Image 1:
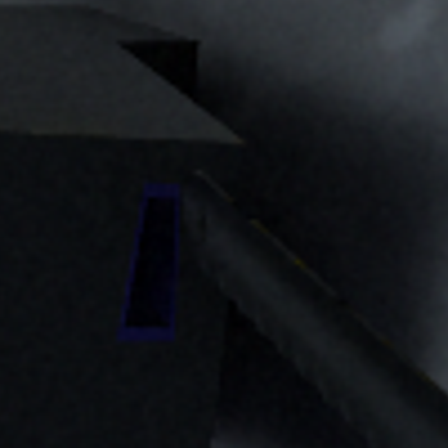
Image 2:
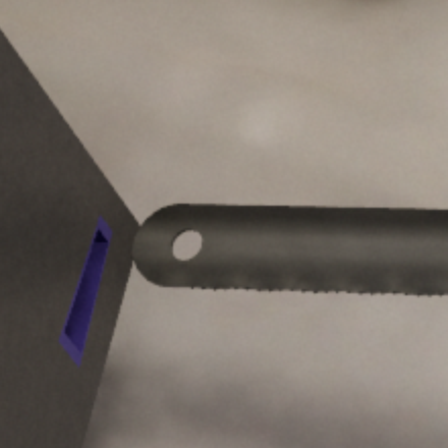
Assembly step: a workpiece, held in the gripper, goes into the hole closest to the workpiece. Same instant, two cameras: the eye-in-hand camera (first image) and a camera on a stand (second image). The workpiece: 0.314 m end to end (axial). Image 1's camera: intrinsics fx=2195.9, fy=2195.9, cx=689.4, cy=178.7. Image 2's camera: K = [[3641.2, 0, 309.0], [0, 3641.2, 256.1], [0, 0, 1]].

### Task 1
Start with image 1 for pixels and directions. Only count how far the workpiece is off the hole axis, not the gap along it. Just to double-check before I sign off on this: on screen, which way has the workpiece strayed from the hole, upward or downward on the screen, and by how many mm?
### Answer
Upward, 6.8 mm
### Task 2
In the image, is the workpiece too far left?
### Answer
No
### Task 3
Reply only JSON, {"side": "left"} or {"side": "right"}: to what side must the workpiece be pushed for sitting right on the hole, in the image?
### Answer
{"side": "left"}
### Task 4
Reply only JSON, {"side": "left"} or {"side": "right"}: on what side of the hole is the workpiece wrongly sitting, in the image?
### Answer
{"side": "right"}
